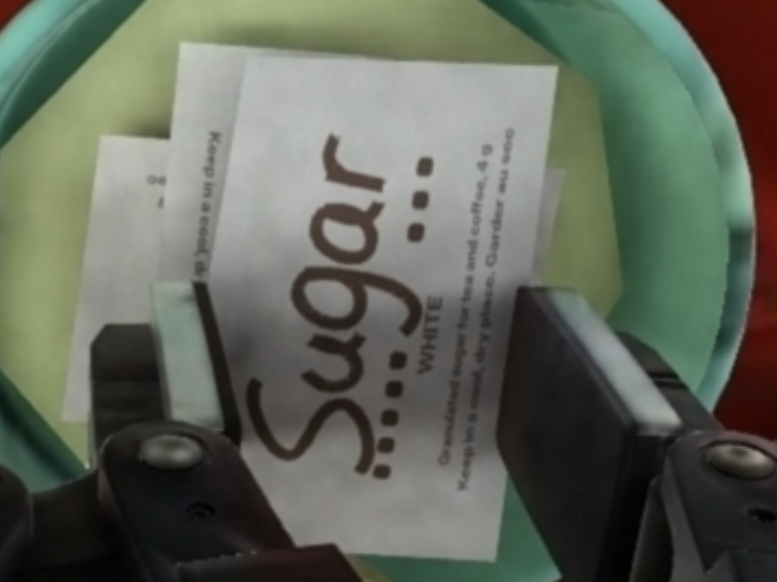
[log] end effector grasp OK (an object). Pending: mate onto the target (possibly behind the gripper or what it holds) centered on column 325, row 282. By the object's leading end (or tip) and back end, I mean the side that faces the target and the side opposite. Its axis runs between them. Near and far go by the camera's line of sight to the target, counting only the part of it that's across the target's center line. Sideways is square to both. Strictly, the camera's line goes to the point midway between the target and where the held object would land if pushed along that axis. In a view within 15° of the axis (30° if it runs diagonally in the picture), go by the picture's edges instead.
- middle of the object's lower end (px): [361, 329]
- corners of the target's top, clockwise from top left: [217, 103], [476, 112], [420, 441], [188, 435]
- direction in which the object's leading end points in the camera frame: [-0.02, -0.46, 0.89]
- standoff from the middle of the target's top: 17.8 mm
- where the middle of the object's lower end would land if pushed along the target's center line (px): [335, 265]
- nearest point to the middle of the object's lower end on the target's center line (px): [349, 346]
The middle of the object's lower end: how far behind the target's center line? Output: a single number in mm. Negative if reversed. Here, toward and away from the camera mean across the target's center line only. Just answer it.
-1.7
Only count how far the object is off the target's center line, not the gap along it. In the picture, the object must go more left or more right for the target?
More left
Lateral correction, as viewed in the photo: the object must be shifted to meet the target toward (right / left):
Left
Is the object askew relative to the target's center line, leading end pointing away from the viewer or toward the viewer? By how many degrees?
0 degrees
